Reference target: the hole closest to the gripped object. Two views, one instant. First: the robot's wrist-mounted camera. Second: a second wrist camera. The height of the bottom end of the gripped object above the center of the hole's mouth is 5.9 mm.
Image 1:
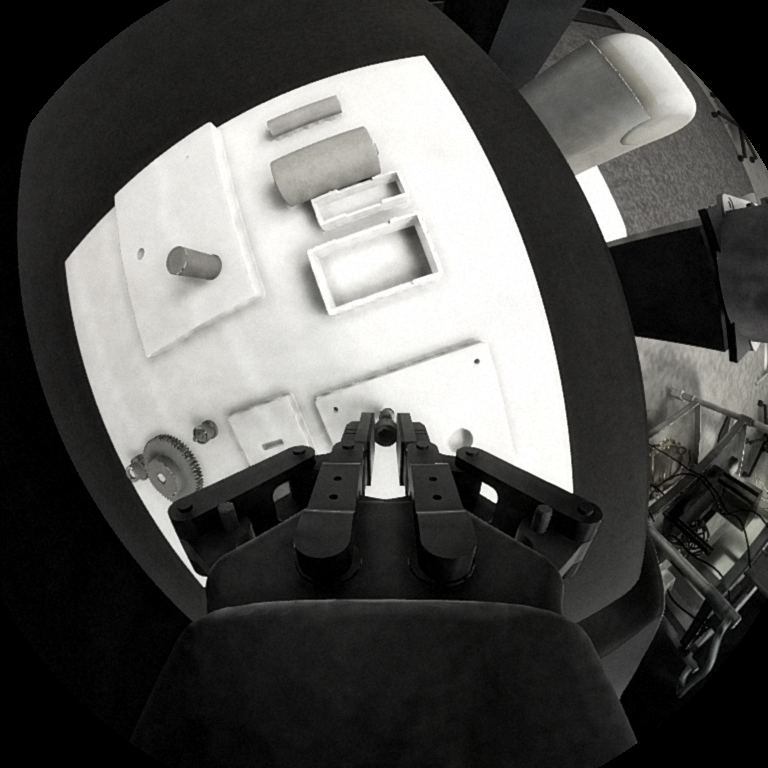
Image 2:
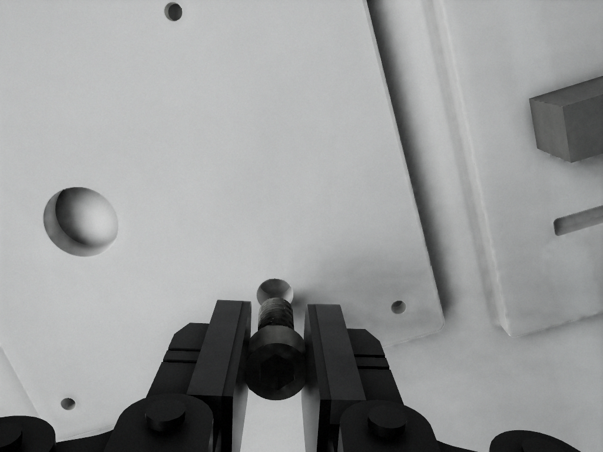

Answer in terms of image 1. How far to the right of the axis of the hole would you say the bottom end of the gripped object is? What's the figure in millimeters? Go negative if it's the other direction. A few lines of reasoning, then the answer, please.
Leading end at [386, 415], hole at [387, 414]
Gap along the axis ≈ 5.9 mm
Pushed straight in, it lands at [386, 412]
Its miss has a component of 0.5 px left
Scale that way ≈ 1.65 px/mm
Offset = 0.5 / 1.65 = 0.3 mm
Final answer: -0.3

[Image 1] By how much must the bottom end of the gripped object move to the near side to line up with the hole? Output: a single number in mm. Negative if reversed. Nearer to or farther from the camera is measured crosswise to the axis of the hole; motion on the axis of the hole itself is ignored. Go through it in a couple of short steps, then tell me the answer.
Image 1: leading end at [386, 415], hole at [387, 414]
Image 2: leading end at [275, 311], hole at [275, 295]
Let g be the gap along the axis, d the offset away from image 1's camera, and s the offset to the right in image 1
s ≈ -0.3 mm
In image 1 it looks 0.4 mm out along the axis: 0.32 g + 0.95 d = 0.4
In image 2 it looks 4.0 mm out along the axis: 0.43 g - 0.9 d - 0.08 s = 4.0
Solving: g = 5.9 mm, d = -1.6 mm
Final answer: -1.6

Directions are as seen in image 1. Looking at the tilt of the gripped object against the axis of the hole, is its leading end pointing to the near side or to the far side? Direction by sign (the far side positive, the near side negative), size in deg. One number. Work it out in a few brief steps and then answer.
If it were straight, the gripped object would be seen about 18° from end-on
It's seen about 21° from end-on
Its back end leans 21 - 18 = 3° to the far side, so its leading end points to the near side
Final answer: -3

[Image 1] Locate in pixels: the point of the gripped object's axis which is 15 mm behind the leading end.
[386, 425]

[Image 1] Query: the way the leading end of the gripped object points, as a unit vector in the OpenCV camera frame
[0.03, -0.27, 0.96]

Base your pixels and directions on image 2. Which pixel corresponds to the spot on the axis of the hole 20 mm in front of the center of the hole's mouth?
[275, 335]

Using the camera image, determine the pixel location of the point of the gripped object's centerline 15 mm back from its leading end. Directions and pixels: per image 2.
[276, 340]

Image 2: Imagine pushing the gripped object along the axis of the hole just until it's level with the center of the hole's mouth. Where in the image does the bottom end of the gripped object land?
[275, 300]
